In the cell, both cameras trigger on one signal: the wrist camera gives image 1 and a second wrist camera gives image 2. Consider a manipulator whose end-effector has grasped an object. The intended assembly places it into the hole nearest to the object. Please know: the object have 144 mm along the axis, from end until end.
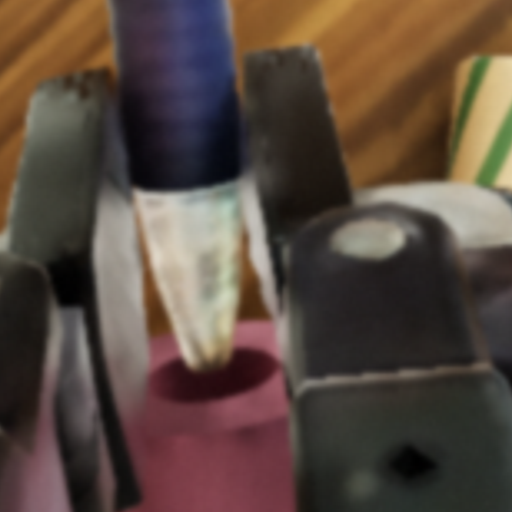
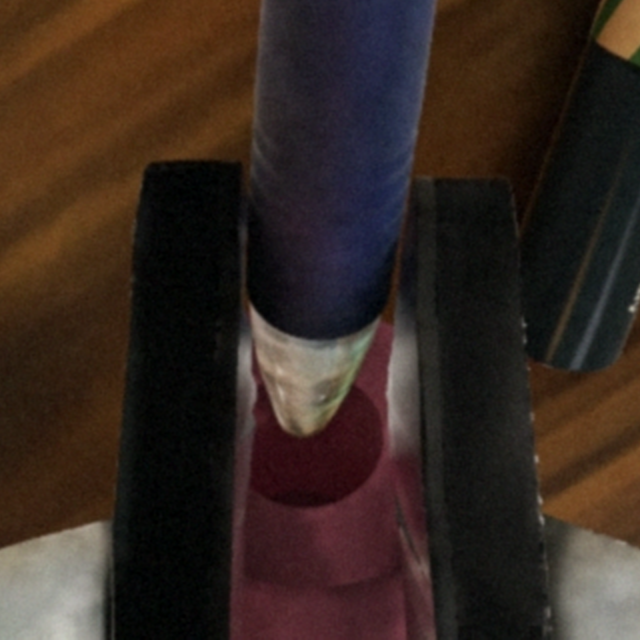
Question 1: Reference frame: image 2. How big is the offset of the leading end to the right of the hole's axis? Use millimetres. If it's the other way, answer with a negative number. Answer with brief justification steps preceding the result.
Leading end at (303, 417), hole at (306, 436)
Gap along the axis ≈ 0.2 mm
Pushed straight in, it lands at (303, 419)
Its miss has a component of 4.3 px left
Scale that way ≈ 12.56 px/mm
Offset = 4.3 / 12.56 = 0.3 mm
Answer: -0.3
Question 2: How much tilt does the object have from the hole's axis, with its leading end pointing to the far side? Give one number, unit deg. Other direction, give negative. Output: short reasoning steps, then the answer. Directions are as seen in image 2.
If it were straight, the object would be seen about 37° from end-on
It's seen about 32° from end-on
Its tail end leans 37 - 32 = 5° to the near side, so its leading end points to the far side
Answer: 5
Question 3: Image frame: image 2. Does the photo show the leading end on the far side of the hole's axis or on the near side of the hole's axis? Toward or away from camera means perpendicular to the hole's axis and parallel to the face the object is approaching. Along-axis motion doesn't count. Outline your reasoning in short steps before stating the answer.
Image 2: leading end at (303, 417), hole at (306, 436)
Image 1: leading end at (209, 365), hole at (212, 374)
Let g be the gap along the axis, d the offset away from image 2's camera, and s the offset to the right in image 2
s ≈ -0.3 mm
In image 2 it looks 1.5 mm out along the axis: 0.59 g + 0.81 d = 1.5
In image 1 it looks 0.8 mm out along the axis: 0.94 g + 0.35 d - 0.04 s = 0.8
Solving: g = 0.2 mm, d = 1.7 mm
Answer: far side
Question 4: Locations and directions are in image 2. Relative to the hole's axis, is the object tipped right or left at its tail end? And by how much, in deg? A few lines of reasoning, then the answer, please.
Leading end at (303, 417)
30 mm back along its center line: (328, 181)
If it were straight, that would be at (316, 154)
The difference has a component of 13.0 px right
At about 14.48 px/mm, that's 13.0 / 14.48 = 0.9 mm
Its tail end leans asin(0.9 / 30) = 2° that way, so its leading end points left
Answer: right, 2 deg
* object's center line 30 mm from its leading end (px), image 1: (174, 56)
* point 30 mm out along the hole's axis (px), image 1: (169, 56)
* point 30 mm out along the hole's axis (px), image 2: (320, 174)
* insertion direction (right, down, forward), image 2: [-0.04, 0.75, 0.66]
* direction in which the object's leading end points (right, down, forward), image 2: [-0.07, 0.70, 0.72]
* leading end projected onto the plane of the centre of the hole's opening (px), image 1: (209, 367)
